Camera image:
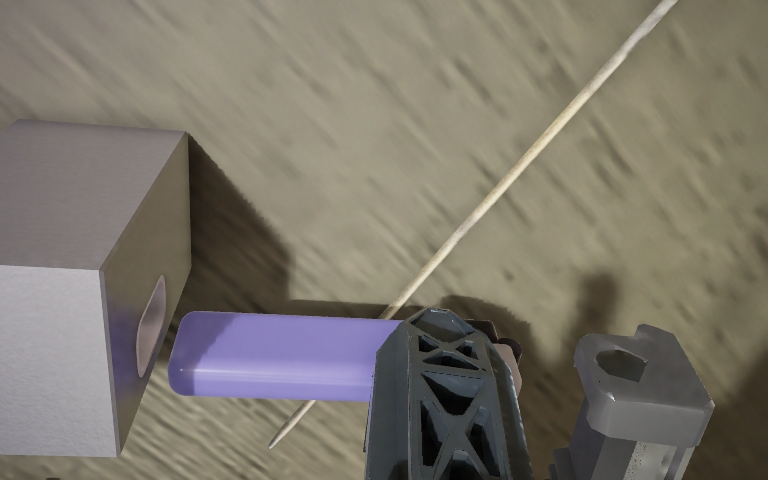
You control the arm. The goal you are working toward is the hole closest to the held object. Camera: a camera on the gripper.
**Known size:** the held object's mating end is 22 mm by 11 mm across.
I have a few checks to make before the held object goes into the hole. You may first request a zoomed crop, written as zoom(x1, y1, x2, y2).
zoom(70, 150, 400, 480)
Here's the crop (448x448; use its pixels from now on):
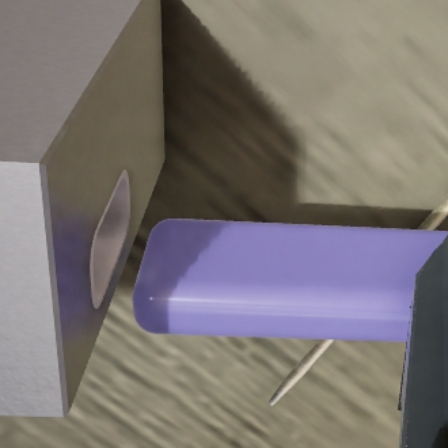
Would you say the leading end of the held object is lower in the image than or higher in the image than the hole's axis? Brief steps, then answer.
Leading end at (141, 273), hole at (111, 235)
Gap along the axis ≈ 2.7 mm
Pushed straight in, it lands at (125, 272)
Its miss has a component of 36.0 px down in the image
Scale that way ≈ 6.13 px/mm
Offset = 36.0 / 6.13 = 5.9 mm
Answer: Lower
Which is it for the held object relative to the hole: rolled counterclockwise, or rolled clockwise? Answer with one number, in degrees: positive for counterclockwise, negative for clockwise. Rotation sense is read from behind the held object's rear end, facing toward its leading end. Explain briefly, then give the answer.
Across its leading end, its midline runs from (139, 252) to (142, 292)
Matched to the hole, that would run from (140, 251) to (142, 294)
So it's rolled about 7° counterclockwise
Answer: 7
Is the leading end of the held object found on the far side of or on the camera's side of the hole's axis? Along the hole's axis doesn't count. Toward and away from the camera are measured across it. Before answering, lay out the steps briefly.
Leading end at (141, 273), hole at (111, 235)
Gap along the axis ≈ 2.7 mm
Pushed straight in, it lands at (125, 272)
Its miss has a component of 16.7 px away from the camera
Scale that way ≈ 1.29 px/mm
Offset = 16.7 / 1.29 = 12.9 mm
Answer: Far side
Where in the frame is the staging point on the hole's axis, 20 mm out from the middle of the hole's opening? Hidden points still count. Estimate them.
(239, 241)
